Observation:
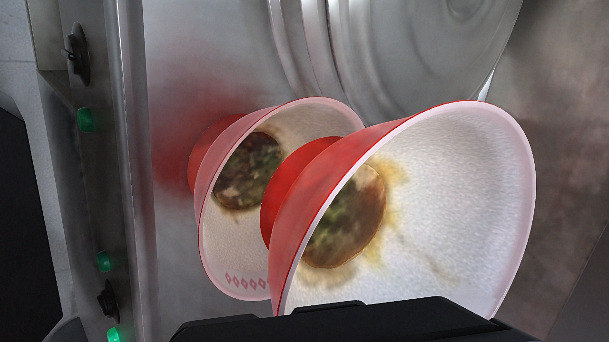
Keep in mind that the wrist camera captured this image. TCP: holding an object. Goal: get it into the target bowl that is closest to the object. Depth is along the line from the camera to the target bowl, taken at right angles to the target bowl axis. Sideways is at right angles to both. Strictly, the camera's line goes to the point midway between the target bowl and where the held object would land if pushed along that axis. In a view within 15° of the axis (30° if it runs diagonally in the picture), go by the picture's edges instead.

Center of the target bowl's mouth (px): [300, 205]
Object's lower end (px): [324, 205]
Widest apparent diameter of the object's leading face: 142 px
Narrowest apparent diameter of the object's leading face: 107 px
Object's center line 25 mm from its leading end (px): [345, 218]
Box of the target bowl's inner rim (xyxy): [203, 101, 369, 297]
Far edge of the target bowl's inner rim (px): [347, 233]
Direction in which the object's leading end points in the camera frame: [-0.51, -0.29, 0.81]
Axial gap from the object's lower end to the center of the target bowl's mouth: 0.0297 m
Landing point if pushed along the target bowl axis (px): [298, 189]
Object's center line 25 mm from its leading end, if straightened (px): [349, 220]
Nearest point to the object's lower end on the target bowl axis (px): [326, 221]
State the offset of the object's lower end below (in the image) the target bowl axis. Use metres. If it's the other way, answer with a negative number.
-0.0098
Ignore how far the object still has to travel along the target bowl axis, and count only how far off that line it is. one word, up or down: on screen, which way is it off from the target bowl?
up
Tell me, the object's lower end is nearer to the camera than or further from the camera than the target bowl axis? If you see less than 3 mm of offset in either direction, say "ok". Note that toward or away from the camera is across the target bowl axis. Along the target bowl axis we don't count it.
Nearer
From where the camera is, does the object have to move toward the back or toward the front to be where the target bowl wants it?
back
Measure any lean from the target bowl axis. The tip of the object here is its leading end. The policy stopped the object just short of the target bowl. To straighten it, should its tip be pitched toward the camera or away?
Its tip should be pitched toward the camera.
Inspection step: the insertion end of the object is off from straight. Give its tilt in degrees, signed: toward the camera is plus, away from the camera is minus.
-12°
